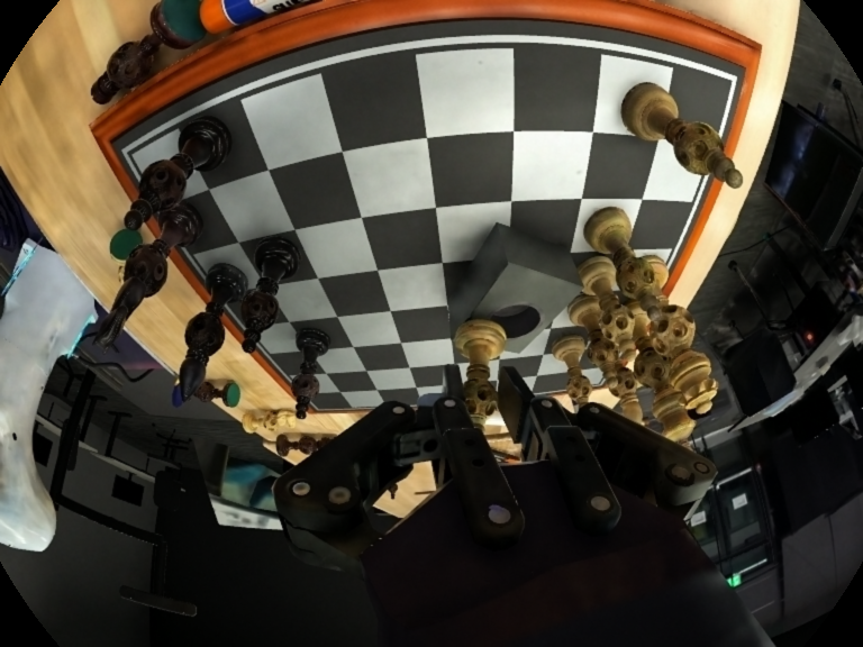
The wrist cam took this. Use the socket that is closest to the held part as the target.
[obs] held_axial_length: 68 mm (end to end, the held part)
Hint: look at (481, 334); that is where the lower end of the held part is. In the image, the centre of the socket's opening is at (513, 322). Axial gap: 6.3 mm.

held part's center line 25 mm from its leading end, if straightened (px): (486, 373)
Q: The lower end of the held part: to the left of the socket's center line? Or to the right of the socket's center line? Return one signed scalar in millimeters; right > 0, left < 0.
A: -19.7
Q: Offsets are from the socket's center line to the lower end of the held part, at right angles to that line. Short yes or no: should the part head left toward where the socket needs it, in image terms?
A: No
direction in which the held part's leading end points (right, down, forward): [0.14, -0.77, 0.63]
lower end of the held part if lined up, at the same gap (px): (515, 331)
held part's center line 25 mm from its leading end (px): (478, 371)
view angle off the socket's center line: 54°
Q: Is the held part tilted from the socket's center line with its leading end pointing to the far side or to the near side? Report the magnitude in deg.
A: far side, 4°
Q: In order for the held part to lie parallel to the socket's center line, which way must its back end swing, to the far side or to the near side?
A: far side
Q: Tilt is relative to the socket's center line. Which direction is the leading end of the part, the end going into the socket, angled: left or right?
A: right
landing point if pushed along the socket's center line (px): (479, 325)
